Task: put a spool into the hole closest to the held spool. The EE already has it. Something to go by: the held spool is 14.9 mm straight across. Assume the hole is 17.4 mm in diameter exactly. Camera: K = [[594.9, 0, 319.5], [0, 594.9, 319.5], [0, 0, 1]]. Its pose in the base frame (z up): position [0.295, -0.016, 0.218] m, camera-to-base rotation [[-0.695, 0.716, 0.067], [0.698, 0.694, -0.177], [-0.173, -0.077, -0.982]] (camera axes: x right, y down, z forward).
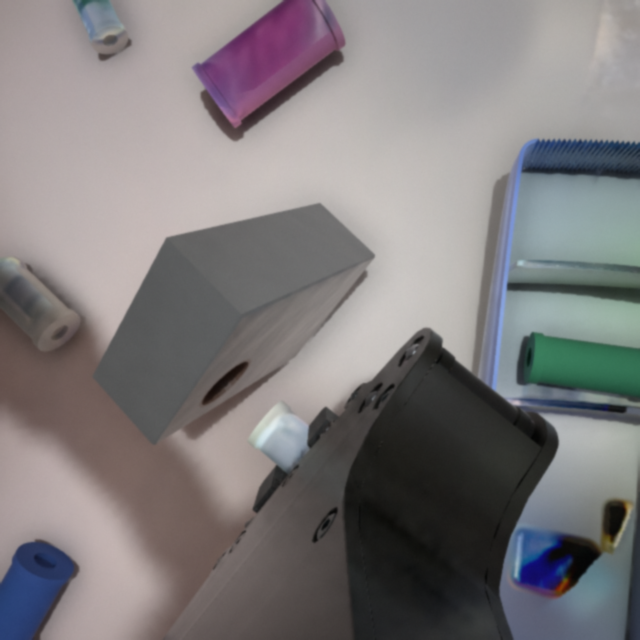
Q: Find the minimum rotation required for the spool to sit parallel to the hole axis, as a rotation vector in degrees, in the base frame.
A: [1, 0, -6]

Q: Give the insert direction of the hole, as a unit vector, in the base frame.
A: [0.00, -1.00, 0.00]

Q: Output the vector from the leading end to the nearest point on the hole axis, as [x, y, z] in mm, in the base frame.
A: [1.1, 0.0, -1.3]

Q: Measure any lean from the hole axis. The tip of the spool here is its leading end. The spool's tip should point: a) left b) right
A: b

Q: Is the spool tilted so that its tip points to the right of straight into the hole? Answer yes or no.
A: no

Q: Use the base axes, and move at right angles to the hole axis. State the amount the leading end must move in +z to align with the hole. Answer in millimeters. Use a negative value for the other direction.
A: -1
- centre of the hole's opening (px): (225, 383)
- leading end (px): (265, 421)
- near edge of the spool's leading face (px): (262, 418)
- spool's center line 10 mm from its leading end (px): (292, 444)
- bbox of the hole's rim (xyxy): [202, 361, 248, 405]
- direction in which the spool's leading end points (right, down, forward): [-0.77, -0.61, 0.16]
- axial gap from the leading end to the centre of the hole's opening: 16 mm
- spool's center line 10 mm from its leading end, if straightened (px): (289, 447)
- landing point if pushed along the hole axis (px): (226, 380)
